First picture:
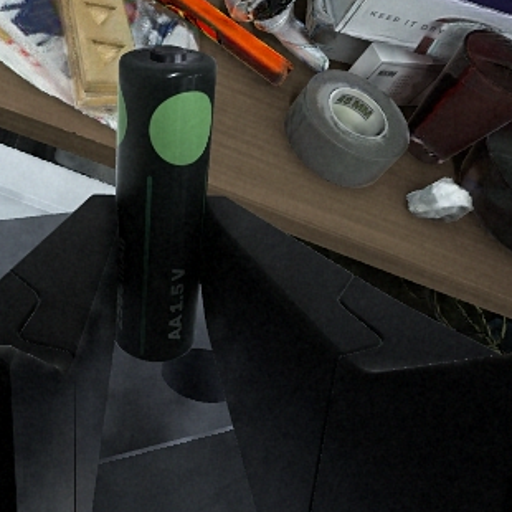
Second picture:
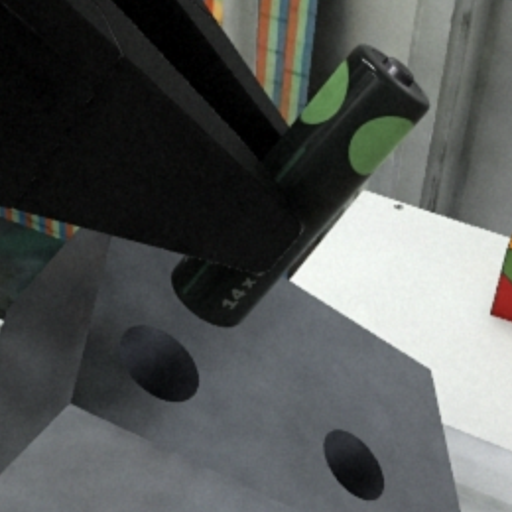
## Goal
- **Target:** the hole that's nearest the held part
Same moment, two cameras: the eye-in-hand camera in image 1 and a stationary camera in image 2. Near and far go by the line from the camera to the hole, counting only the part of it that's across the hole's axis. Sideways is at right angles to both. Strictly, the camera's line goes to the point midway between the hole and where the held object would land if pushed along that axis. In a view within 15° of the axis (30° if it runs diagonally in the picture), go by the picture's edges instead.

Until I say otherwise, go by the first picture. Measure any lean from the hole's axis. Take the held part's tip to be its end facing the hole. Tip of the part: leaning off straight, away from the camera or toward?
Away
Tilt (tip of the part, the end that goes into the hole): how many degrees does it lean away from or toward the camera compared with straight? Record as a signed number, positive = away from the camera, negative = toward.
4°
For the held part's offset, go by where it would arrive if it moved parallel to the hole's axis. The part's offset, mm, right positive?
-9 mm
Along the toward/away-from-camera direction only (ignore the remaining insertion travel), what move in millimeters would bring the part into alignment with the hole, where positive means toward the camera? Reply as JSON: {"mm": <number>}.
{"mm": -3}
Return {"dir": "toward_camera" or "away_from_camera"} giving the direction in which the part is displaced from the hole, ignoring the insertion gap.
{"dir": "toward_camera"}
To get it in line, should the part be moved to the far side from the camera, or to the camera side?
To the far side from the camera, 3 mm.
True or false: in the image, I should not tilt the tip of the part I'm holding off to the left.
False
